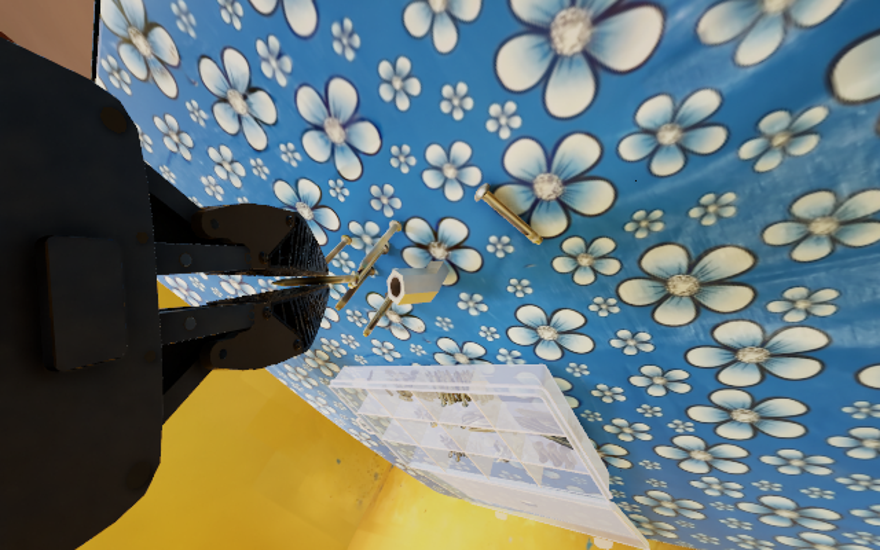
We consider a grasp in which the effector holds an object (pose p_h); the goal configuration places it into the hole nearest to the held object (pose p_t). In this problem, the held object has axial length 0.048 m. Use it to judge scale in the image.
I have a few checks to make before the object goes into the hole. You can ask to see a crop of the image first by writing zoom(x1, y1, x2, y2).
zoom(270, 210, 410, 350)
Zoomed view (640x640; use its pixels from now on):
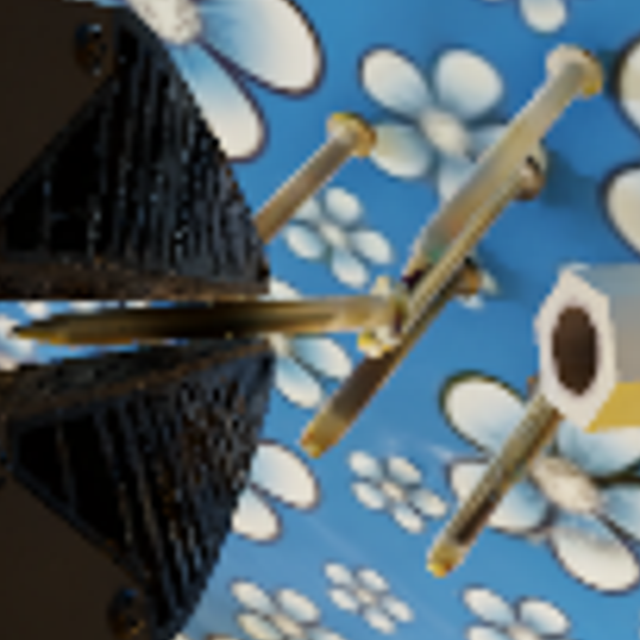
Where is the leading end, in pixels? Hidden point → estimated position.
(403,308)
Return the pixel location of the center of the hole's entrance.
(574,350)
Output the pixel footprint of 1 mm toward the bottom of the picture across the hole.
6.9
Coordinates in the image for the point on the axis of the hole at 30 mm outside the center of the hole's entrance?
(379,363)
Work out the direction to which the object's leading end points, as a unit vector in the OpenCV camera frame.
[0.83, -0.05, 0.56]
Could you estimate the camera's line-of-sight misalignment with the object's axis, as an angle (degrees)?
69
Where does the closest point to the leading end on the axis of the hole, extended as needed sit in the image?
(400,362)
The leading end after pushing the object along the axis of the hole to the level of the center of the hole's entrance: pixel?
(578,300)
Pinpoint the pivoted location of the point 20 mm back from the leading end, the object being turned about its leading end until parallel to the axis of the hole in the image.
(255,315)
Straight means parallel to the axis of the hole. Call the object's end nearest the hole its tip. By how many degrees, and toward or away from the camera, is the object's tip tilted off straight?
4 degrees, toward the camera.
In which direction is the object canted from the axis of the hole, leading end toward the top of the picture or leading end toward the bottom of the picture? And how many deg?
1 deg up
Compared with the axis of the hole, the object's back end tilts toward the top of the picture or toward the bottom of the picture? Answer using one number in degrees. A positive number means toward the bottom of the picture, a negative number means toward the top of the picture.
1
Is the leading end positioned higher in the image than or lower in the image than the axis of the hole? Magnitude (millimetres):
7.1 mm higher
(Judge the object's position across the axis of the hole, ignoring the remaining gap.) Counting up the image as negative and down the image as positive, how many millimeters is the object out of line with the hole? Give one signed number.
-7.1 mm
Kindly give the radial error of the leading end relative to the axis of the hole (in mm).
7.3
